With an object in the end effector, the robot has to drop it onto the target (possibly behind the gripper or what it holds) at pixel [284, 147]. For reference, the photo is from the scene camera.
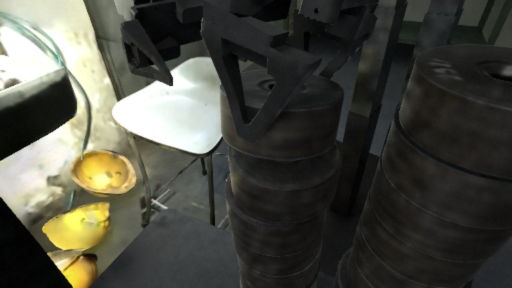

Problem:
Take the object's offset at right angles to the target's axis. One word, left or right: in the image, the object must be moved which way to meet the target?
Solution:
right

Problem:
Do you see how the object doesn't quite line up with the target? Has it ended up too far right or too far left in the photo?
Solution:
It's ended up too far left.

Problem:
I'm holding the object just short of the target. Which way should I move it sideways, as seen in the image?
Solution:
Right.

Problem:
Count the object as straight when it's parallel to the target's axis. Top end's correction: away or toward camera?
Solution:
toward

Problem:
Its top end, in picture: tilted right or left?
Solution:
right

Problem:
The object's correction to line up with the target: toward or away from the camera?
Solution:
Toward

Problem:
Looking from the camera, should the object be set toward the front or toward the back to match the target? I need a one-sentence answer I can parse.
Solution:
It should be set toward the front.

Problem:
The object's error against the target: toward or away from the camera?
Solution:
Away
